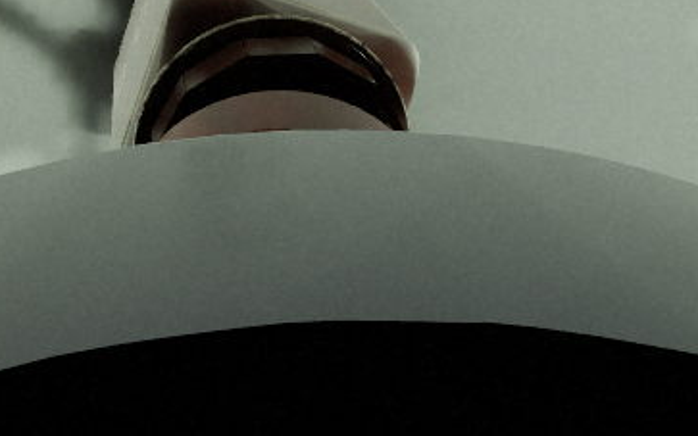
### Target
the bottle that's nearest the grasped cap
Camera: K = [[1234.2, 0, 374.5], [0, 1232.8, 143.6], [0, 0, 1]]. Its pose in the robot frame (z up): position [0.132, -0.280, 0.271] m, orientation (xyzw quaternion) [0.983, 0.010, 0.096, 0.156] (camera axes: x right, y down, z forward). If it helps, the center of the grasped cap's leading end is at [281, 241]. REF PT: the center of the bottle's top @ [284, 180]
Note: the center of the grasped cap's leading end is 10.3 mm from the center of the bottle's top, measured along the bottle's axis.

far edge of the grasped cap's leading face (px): [324, 373]
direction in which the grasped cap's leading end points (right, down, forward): [-0.07, -0.37, 0.93]
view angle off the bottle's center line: 21 degrees
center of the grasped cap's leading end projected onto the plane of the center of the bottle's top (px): [272, 214]
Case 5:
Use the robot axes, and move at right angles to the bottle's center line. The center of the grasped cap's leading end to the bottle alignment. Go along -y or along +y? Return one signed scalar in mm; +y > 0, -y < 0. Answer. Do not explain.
+5.2
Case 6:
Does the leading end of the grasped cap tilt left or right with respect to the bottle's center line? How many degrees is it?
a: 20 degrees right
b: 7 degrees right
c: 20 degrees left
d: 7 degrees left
b
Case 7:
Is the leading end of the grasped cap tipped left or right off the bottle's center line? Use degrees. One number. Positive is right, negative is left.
+7
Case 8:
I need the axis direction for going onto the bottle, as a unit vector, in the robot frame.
[0.00, 0.00, -1.00]
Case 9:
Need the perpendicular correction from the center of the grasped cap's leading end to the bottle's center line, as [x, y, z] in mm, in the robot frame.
[1.5, 5.2, 0.0]
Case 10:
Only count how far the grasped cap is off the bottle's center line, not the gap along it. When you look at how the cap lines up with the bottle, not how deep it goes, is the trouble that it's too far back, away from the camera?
Yes
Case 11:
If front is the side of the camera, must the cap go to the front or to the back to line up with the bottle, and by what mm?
To the front, 4.4 mm.
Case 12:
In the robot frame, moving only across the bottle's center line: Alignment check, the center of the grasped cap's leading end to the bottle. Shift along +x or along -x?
+x
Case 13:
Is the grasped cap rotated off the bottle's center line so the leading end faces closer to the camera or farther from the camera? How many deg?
1 degree closer
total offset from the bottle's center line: 5.4 mm
